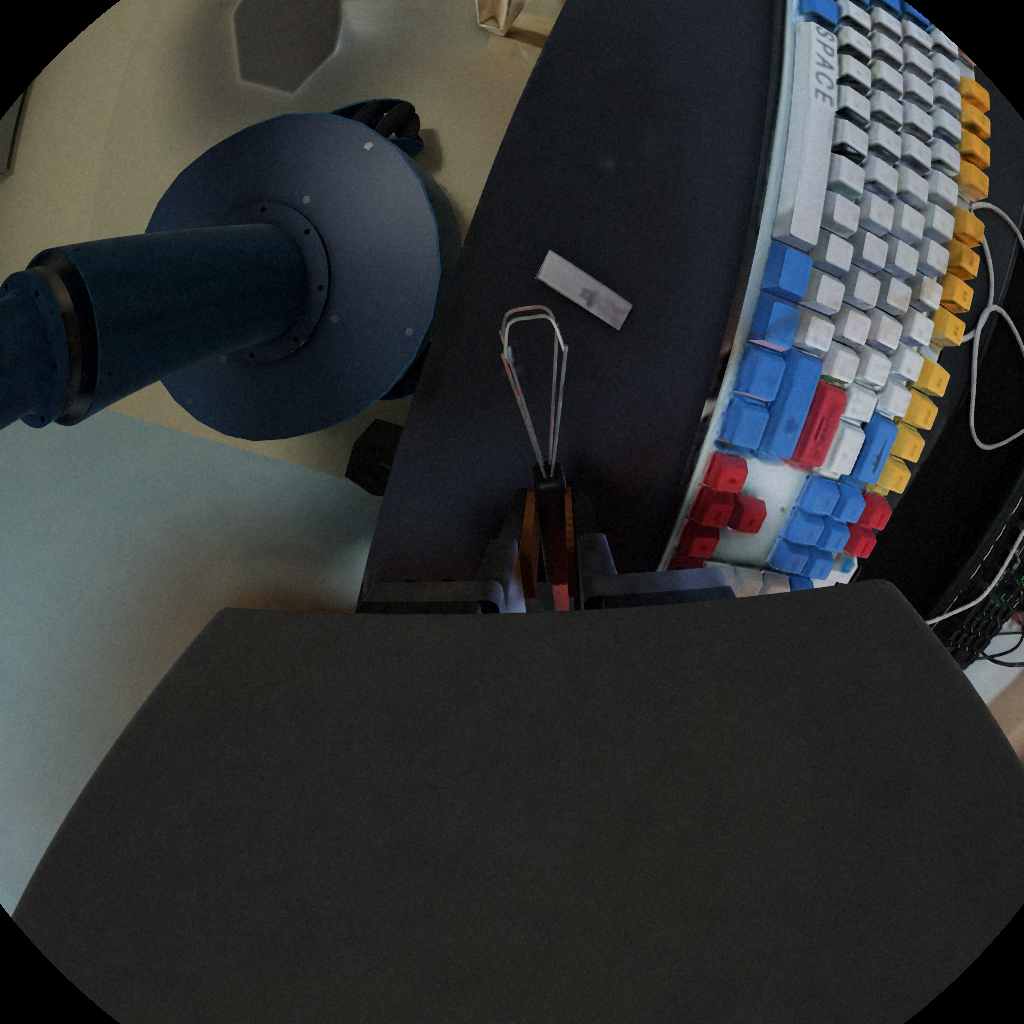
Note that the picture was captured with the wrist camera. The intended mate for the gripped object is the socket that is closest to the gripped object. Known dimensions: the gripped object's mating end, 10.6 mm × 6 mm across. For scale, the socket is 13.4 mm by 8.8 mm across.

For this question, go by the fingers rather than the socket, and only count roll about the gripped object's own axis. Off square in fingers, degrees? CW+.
-5.9°
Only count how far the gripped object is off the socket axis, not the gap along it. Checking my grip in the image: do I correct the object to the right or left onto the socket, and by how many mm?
Left, 2.6 mm
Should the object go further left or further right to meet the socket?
left
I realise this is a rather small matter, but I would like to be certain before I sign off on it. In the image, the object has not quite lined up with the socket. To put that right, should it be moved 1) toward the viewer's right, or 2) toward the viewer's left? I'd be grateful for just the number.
2
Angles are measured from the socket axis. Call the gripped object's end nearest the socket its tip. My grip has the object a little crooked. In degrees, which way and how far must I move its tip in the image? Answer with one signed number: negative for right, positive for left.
11.5°
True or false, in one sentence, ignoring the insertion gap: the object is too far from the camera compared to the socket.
True, it is too far from the camera.
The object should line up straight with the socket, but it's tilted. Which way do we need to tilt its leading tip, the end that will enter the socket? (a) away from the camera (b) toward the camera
b
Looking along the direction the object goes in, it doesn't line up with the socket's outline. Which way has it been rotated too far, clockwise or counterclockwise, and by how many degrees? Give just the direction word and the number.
counterclockwise 5.5
